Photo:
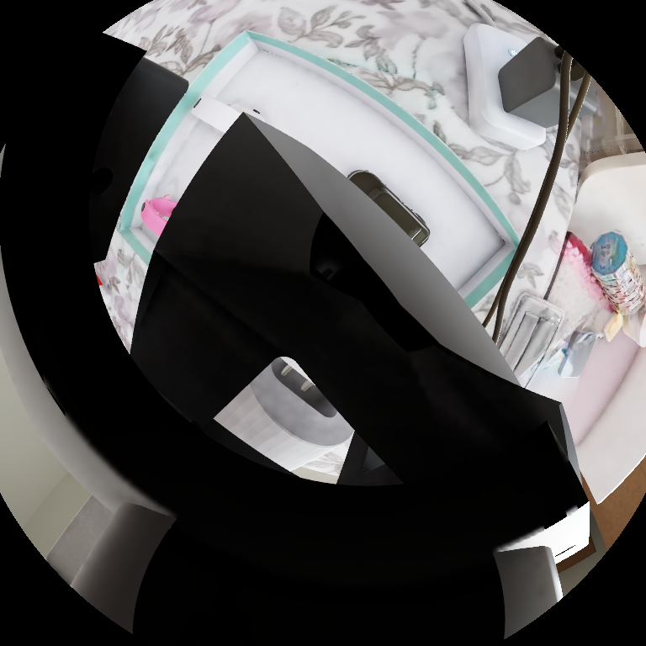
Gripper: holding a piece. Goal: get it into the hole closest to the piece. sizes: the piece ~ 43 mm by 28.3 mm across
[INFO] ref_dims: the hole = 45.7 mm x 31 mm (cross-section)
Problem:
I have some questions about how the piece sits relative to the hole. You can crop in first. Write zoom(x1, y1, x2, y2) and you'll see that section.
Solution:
zoom(190, 320, 370, 500)
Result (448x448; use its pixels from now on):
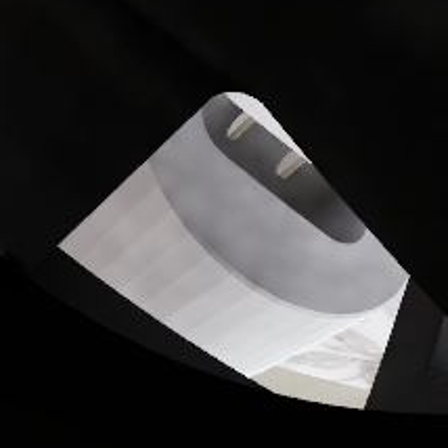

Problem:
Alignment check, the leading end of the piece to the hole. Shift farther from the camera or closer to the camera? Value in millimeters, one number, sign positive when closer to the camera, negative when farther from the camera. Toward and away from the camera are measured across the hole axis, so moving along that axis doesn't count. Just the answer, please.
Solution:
-14.8

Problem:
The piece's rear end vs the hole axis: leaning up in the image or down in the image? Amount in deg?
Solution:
0 degrees

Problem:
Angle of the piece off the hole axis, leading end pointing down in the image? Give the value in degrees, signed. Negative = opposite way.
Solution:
0

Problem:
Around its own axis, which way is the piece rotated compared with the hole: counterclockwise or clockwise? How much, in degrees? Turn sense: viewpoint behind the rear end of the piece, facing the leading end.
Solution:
2 degrees counterclockwise

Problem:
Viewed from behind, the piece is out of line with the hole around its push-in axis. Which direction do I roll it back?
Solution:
Clockwise

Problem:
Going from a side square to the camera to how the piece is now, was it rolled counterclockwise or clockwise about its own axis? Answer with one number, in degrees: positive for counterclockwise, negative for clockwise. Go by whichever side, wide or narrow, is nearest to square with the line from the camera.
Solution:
17

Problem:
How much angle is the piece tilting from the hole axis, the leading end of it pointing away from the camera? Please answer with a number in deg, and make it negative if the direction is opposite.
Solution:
-1
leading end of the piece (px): [254, 154]
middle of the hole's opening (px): [294, 153]
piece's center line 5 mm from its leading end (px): [269, 140]
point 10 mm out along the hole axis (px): [323, 128]
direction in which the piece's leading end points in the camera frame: [-0.66, 0.65, 0.38]
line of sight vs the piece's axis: 53 degrees
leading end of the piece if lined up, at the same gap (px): [302, 146]
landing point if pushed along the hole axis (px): [246, 161]
